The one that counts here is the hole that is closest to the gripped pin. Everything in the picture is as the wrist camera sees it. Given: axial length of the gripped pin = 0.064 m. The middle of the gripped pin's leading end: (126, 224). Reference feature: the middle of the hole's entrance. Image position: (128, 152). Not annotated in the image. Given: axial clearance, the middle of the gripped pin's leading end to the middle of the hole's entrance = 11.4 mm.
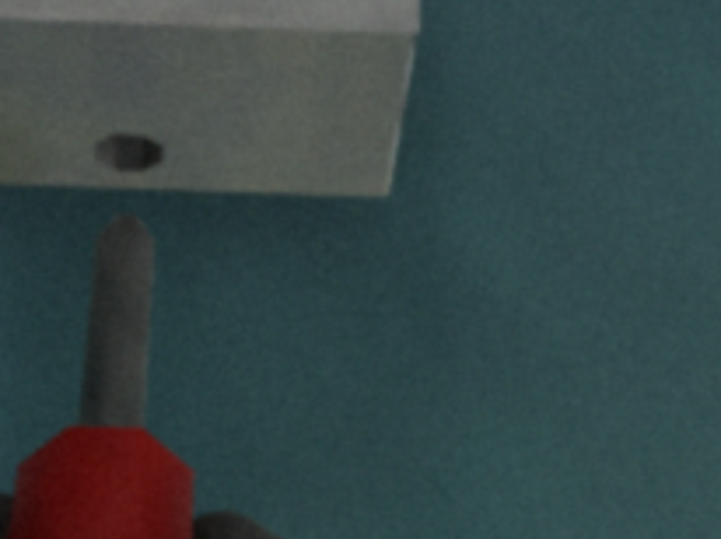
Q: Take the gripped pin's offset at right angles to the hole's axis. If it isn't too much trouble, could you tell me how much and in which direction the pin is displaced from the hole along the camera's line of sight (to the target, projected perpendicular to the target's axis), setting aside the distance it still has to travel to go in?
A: 7 mm toward the camera

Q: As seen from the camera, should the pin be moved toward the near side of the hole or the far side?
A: far

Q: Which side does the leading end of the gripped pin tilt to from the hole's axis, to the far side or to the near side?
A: Far side

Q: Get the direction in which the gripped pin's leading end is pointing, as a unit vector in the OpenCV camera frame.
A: [-0.01, -0.61, 0.79]

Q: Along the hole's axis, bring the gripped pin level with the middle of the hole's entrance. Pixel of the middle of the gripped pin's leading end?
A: (131, 112)
